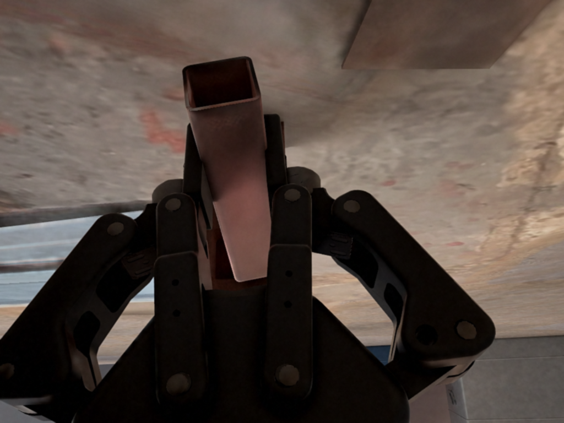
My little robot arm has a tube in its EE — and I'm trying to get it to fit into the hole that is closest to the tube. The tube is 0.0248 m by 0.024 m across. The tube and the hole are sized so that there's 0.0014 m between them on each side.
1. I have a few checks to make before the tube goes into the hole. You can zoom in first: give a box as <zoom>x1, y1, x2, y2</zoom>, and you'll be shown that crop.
<zoom>170, 110, 360, 300</zoom>
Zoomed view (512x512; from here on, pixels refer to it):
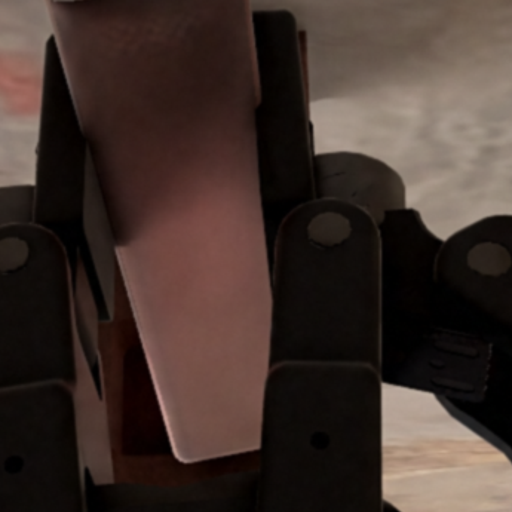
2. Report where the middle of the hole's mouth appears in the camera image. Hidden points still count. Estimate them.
(180, 383)
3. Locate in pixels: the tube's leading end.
(229, 397)
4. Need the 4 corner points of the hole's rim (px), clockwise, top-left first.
(112, 318), (247, 314), (250, 451), (109, 456)
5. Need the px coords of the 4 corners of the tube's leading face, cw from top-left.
(159, 356), (279, 333), (303, 440), (175, 466)
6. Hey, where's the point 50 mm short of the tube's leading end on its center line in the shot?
(195, 228)
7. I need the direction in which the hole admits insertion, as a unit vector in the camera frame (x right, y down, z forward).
[-0.01, 0.34, 0.94]
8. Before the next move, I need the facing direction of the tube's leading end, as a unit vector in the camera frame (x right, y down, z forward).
[0.06, 0.61, 0.79]
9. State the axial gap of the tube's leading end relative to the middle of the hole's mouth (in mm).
4.8 mm
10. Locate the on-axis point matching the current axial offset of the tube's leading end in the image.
(178, 377)
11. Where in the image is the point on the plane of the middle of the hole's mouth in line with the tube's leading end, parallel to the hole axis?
(230, 403)
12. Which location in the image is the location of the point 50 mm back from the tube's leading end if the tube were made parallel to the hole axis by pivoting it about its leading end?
(215, 315)
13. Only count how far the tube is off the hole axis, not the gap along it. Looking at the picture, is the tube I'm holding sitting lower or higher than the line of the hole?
lower
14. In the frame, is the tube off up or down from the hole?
down
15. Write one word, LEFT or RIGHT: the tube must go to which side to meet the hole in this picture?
LEFT
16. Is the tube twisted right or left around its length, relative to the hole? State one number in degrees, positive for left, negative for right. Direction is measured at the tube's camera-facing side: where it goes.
-10
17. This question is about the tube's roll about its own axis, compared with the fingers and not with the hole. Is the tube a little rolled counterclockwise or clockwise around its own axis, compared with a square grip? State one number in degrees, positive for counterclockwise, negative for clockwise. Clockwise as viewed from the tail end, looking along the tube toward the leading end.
+7
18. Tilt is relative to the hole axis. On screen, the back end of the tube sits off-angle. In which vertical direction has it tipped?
Up
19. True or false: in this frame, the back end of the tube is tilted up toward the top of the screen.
True
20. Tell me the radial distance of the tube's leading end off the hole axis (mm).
10.6 mm
